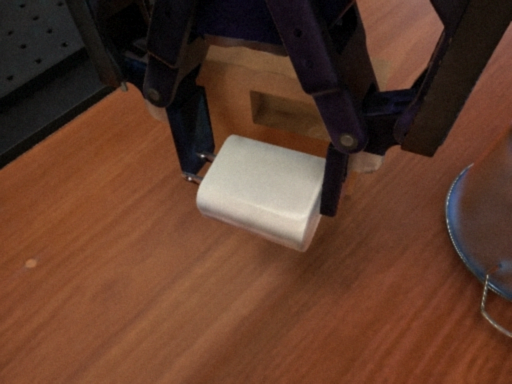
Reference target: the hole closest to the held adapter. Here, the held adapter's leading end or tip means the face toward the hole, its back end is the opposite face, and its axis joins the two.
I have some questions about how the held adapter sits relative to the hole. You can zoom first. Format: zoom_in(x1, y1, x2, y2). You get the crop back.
zoom_in(170, 0, 430, 260)
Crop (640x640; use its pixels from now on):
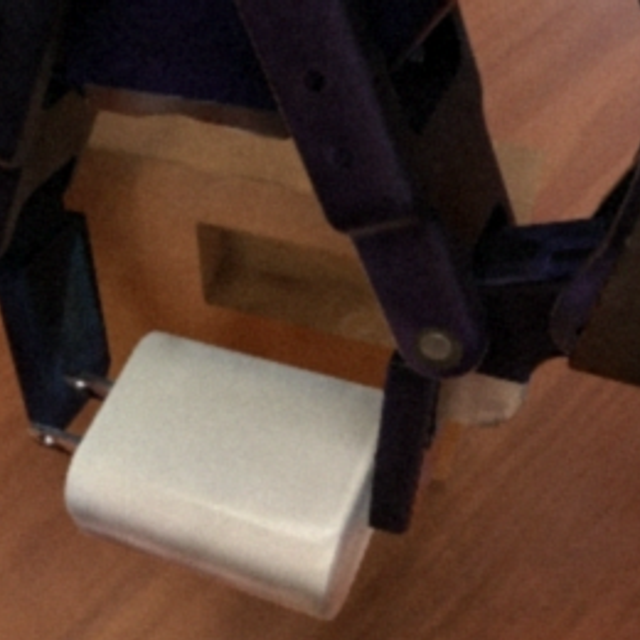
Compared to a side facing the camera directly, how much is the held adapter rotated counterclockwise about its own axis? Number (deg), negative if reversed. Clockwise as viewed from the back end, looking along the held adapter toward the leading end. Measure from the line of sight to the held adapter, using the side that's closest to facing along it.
20
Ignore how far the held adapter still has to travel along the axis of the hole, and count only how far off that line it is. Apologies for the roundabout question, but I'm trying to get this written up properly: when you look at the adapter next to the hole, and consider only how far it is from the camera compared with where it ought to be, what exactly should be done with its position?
Move it farther from the camera
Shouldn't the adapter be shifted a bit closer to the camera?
No
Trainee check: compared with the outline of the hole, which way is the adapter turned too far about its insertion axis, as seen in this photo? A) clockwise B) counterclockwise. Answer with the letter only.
B
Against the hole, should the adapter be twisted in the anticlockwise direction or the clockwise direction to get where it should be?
clockwise
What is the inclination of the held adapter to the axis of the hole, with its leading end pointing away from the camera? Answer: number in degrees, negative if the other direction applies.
-2
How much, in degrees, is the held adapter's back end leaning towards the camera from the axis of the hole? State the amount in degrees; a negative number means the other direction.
-2
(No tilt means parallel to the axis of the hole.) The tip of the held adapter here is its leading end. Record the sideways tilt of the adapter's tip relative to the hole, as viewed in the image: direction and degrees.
Right, 5°
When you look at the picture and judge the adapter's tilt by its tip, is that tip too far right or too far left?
The tip is too far right.
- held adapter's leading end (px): (282, 381)
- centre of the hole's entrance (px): (317, 291)
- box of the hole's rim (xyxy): [195, 220, 453, 357]
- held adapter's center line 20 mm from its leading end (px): (238, 471)
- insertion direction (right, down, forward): [0.32, -0.84, 0.43]
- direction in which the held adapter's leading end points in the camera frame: [0.41, -0.82, 0.40]
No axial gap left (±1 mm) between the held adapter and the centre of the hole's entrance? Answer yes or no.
no
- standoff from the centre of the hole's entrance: 23.4 mm
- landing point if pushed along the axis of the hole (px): (317, 284)
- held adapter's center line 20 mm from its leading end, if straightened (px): (248, 473)
